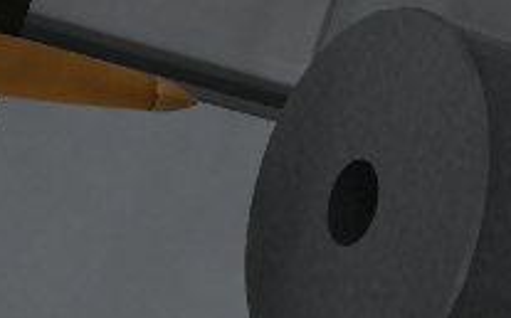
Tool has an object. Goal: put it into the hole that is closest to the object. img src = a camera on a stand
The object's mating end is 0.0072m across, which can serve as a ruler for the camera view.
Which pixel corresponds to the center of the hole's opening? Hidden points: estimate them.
[352, 202]
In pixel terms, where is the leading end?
[199, 102]
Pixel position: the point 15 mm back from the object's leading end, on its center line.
[80, 80]
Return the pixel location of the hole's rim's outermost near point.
[376, 210]
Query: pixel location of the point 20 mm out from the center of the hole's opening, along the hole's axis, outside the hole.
[200, 160]
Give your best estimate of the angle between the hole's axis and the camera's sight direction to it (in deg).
57.7°
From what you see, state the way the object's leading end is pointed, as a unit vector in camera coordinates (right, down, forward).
[0.88, 0.20, 0.43]
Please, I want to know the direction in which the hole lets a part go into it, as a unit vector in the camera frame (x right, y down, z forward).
[0.88, 0.28, 0.38]
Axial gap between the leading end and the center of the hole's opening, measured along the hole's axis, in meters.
0.0192 m
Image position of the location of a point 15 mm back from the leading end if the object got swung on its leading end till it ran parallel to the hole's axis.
[80, 68]
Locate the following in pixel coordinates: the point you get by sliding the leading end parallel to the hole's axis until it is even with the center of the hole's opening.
[341, 144]
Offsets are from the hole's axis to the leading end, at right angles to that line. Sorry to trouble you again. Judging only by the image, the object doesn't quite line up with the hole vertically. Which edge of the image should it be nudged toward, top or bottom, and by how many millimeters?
Bottom, 6.0 mm
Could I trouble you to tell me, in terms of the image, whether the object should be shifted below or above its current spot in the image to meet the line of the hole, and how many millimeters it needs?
Below, 6.0 mm
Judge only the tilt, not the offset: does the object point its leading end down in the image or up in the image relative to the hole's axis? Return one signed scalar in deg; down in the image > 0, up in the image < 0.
-4.9
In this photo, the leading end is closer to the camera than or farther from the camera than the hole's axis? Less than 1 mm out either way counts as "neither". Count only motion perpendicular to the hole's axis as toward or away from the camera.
Farther
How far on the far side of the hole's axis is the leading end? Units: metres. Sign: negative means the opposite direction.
0.0056
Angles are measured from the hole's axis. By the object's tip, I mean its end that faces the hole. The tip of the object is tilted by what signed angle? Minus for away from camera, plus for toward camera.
-3.0°
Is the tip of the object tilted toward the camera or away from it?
away
